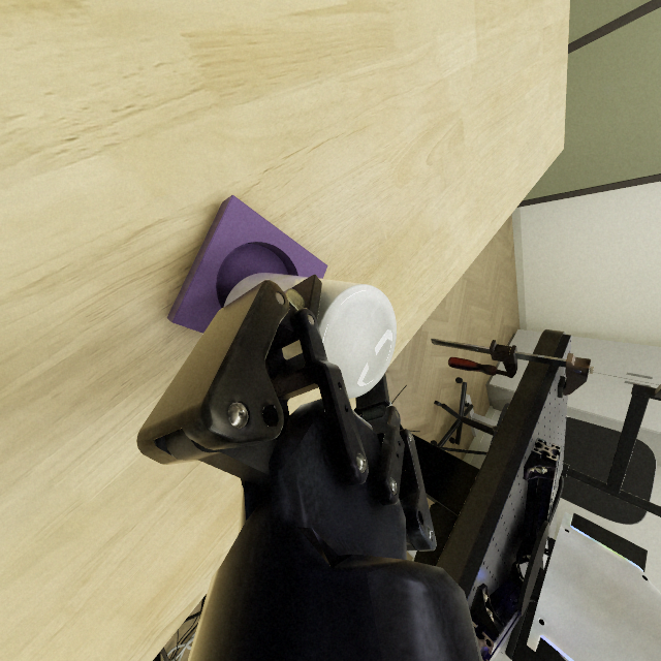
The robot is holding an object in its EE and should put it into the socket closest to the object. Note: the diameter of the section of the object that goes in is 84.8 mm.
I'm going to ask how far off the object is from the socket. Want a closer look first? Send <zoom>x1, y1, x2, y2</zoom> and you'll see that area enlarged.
<zoom>160, 220, 380, 440</zoom>
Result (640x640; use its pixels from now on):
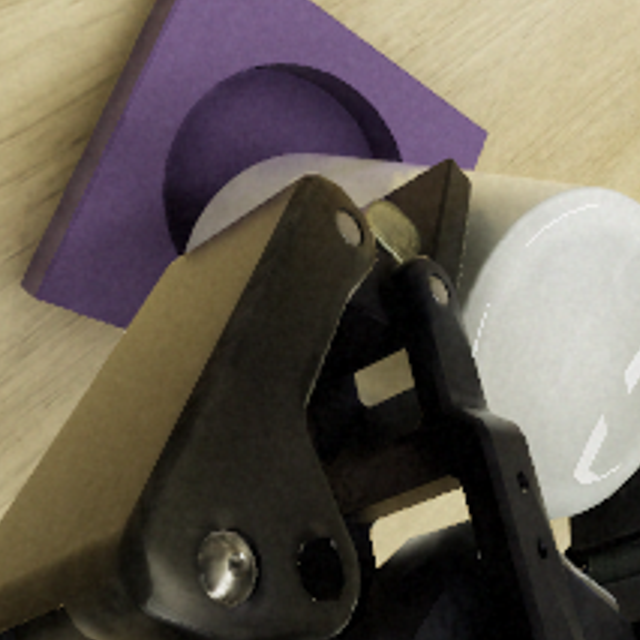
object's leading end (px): [310, 283]
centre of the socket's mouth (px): [298, 198]
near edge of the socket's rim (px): [163, 168]
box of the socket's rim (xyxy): [163, 63, 407, 325]
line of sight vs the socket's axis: 24 deg
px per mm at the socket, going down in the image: 3.0
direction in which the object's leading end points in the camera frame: [-0.64, -0.16, 0.75]
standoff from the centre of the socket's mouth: 8 mm
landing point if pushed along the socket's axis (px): [300, 280]
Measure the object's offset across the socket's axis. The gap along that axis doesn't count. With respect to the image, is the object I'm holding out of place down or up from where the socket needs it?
down
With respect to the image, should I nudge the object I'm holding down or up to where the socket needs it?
up
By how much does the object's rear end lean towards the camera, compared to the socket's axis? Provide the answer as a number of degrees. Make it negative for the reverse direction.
0
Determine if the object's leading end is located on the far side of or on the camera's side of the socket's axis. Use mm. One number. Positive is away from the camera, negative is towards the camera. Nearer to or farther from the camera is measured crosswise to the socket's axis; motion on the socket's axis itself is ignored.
+6
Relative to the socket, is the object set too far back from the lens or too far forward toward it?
Too far back from the lens, 6 mm.
